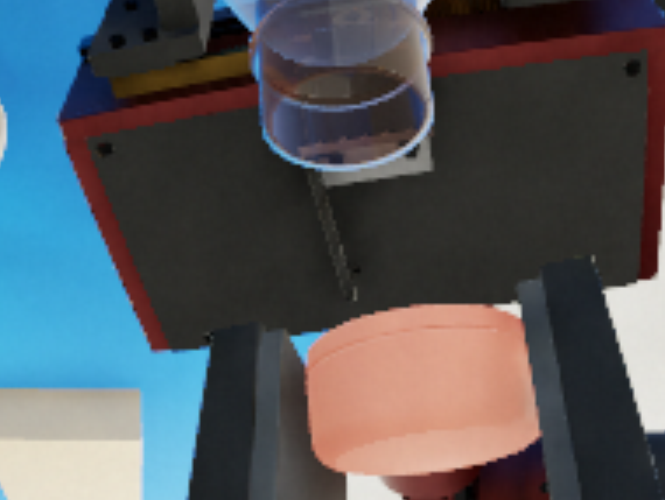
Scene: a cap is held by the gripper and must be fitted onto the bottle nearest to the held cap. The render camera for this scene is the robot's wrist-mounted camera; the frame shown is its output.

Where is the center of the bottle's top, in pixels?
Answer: x=348, y=121
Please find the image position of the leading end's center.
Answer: x=417, y=344
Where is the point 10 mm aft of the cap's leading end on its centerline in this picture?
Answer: x=427, y=416
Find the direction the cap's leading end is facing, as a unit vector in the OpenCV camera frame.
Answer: [-0.11, -0.91, 0.40]
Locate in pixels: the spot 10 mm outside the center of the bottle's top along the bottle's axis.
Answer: x=355, y=178
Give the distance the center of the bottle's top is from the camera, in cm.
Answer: 13.4 cm
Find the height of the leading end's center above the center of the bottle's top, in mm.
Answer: 34.5 mm
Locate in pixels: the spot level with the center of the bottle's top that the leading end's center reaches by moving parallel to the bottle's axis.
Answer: x=386, y=133
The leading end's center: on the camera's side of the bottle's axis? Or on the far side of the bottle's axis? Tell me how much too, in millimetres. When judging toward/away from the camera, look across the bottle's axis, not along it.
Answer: far side, 4.3 mm
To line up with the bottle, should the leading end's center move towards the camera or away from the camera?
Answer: towards
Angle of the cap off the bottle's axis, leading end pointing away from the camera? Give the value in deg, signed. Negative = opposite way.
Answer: -4
